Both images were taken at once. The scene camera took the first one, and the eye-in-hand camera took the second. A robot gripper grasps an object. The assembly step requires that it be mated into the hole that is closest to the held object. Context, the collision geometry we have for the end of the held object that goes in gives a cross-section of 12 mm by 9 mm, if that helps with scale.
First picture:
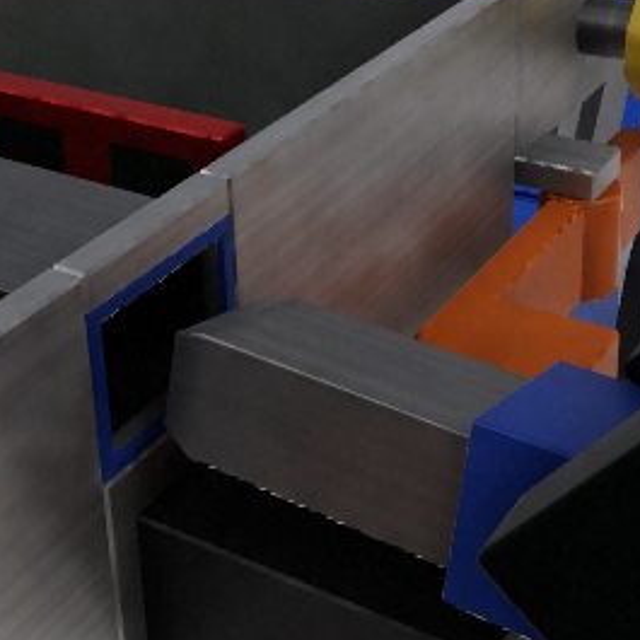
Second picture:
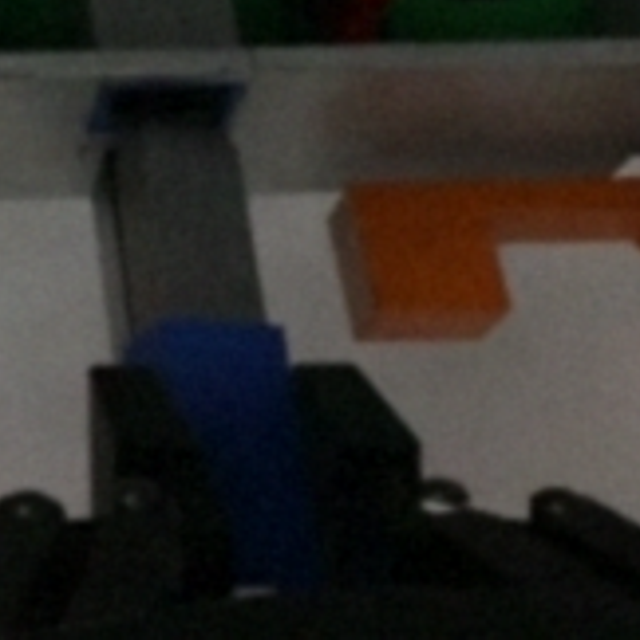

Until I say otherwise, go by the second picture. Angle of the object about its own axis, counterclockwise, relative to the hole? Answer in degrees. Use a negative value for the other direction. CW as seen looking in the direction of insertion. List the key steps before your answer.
Across its leading end, its midline runs from (128, 132) to (214, 139)
Matched to the hole, that would run from (125, 136) to (218, 135)
So it's rolled about 14° clockwise
Answer: -14

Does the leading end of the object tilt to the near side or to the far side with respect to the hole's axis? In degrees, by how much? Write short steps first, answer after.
If it were straight, the object would be seen about 67° from end-on
It's seen about 69° from end-on
Its back end leans 69 - 67 = 2° to the far side, so its leading end points to the near side
Answer: near side, 2°

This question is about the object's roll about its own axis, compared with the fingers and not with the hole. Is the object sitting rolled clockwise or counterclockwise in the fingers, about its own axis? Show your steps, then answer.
Across its leading end, its midline runs from (128, 132) to (214, 139)
Square in the fingers, that would run from (125, 136) to (218, 135)
So it's rolled about 14° clockwise
Answer: clockwise

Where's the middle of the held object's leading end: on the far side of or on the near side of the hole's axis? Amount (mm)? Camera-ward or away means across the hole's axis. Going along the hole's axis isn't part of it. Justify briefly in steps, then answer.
The second picture: leading end at (171, 135), hole at (166, 108)
The first picture: leading end at (208, 361), hole at (170, 345)
Let g be the gap along the axis, d the offset away from the second picture's camera, and s the offset to the right in the second picture
s ≈ 0.1 mm
In the second picture it looks 3.2 mm out along the axis: 0.91 g + 0.4 d = 3.2
In the first picture it looks 0.2 mm across the axis (down is positive): 0.63 d - 0.78 s = 0.2
Solving: g = 3.3 mm, d = 0.4 mm
Answer: far side, 0.4 mm

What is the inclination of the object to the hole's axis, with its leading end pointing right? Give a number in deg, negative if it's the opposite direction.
1
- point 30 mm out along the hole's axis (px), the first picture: (557, 474)
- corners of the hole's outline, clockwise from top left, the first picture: (107, 326), (218, 246), (226, 362), (120, 450)
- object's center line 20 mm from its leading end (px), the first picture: (459, 457)
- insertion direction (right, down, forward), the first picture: [-0.83, -0.17, 0.54]
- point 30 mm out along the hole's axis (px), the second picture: (208, 365)
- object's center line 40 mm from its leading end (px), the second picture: (226, 501)
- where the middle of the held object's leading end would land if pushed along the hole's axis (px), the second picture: (167, 110)
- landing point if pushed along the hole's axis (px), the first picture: (172, 349)

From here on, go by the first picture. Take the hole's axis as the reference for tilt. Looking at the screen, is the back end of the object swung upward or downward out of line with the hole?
downward

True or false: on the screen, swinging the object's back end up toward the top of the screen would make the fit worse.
False
